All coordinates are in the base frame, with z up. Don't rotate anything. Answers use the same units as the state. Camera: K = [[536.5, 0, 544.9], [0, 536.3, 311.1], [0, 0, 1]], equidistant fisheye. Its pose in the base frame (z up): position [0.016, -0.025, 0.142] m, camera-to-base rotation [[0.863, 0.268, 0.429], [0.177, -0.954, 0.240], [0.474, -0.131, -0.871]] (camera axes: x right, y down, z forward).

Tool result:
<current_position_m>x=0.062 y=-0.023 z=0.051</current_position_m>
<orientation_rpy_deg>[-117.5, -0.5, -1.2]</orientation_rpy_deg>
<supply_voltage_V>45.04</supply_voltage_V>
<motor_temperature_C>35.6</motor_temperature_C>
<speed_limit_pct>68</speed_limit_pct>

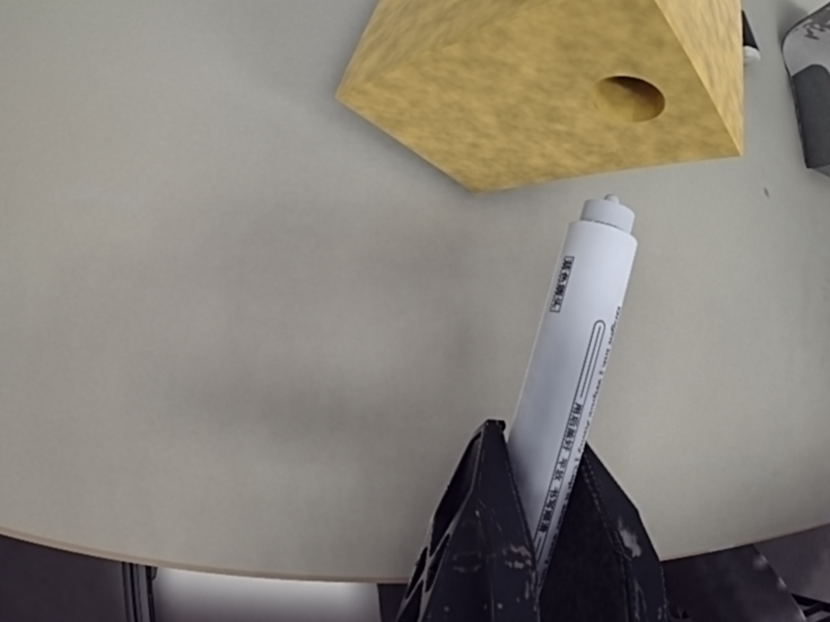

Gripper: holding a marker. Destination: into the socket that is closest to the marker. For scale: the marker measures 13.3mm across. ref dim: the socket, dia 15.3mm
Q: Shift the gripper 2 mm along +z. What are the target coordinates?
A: x=0.062 y=-0.023 z=0.053
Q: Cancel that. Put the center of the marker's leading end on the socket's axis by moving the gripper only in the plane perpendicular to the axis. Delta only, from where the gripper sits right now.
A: x=-0.001 y=0.000 z=0.003
